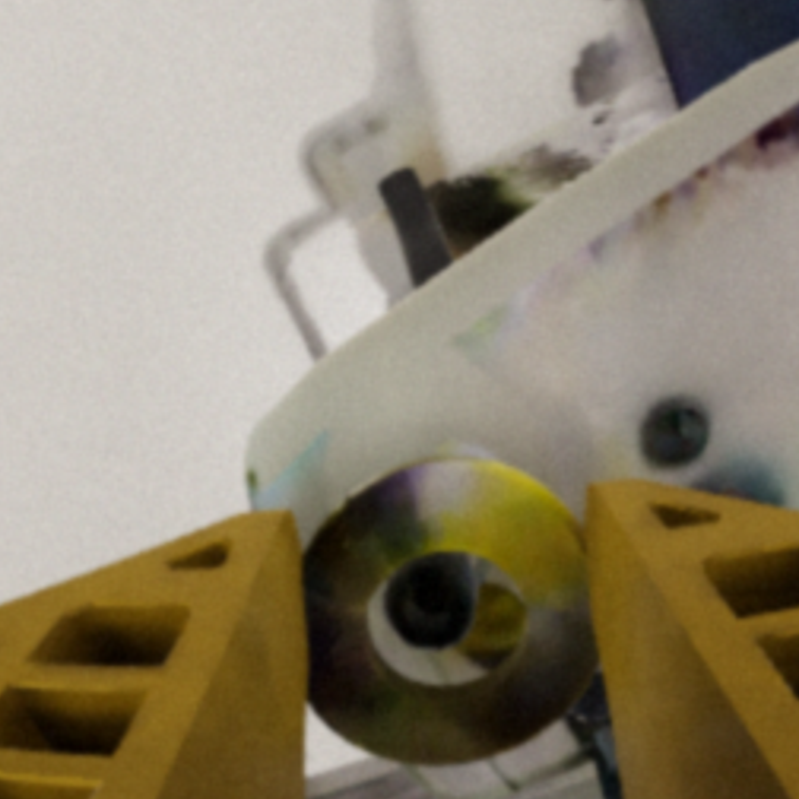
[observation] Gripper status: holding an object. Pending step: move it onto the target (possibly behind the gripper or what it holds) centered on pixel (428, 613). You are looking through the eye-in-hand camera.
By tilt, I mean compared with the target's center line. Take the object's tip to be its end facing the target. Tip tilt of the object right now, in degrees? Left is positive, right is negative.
+4°
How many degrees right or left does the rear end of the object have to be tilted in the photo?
4° left.
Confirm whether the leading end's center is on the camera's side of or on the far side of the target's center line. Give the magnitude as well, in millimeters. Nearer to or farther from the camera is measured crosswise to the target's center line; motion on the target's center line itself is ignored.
Camera's side, 2.9 mm
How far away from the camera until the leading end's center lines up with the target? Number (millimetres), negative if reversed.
2.9
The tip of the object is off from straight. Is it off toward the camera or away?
away
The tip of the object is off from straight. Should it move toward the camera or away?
toward
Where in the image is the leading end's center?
[442, 612]
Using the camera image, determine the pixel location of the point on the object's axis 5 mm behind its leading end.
[443, 627]
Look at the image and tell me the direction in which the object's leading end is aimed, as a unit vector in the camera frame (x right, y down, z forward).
[0.05, 0.03, 1.00]
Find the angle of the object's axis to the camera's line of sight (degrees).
20°
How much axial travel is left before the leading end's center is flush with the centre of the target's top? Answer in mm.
5.4 mm
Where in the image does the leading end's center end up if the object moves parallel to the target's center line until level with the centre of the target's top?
[446, 594]
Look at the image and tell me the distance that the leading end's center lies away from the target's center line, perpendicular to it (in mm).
3.3 mm
